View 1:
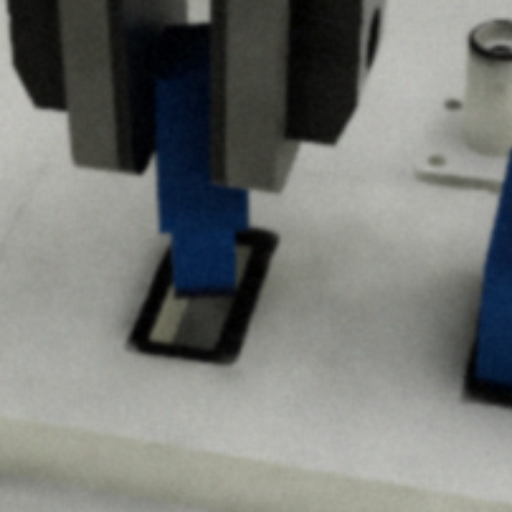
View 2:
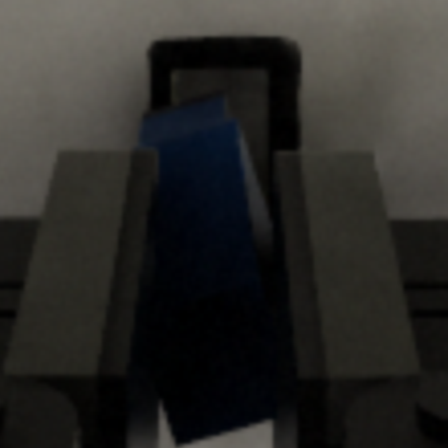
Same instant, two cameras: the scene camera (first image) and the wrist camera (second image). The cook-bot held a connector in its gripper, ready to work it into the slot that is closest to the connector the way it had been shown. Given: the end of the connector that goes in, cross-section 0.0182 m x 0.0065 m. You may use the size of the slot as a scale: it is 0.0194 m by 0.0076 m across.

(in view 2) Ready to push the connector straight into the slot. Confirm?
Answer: No. Turn the connector 17° clockwise, as seen from its back end. Then push it straight in.
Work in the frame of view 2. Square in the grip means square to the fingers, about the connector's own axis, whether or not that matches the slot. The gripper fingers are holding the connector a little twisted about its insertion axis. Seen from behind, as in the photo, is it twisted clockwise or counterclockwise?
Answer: Counterclockwise
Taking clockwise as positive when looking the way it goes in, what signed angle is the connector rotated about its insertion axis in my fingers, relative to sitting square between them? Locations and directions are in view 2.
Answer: -17°
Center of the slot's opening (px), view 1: (202, 289)
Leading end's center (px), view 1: (200, 243)
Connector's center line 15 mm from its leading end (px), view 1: (198, 133)
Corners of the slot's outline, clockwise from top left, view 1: (190, 232), (255, 241), (214, 350), (145, 339)
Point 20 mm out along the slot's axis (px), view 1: (199, 143)
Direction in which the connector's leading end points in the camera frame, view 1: [0.11, 0.77, 0.63]
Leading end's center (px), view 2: (218, 207)
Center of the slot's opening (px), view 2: (221, 184)
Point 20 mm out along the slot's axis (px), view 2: (218, 287)
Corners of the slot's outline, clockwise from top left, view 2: (171, 68), (268, 67), (269, 297), (174, 298)
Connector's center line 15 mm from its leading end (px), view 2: (218, 293)
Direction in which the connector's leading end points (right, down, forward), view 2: [-0.04, -0.27, 0.96]
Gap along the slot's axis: 6.2 mm
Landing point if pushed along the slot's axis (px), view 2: (219, 178)
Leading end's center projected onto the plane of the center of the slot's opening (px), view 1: (201, 286)
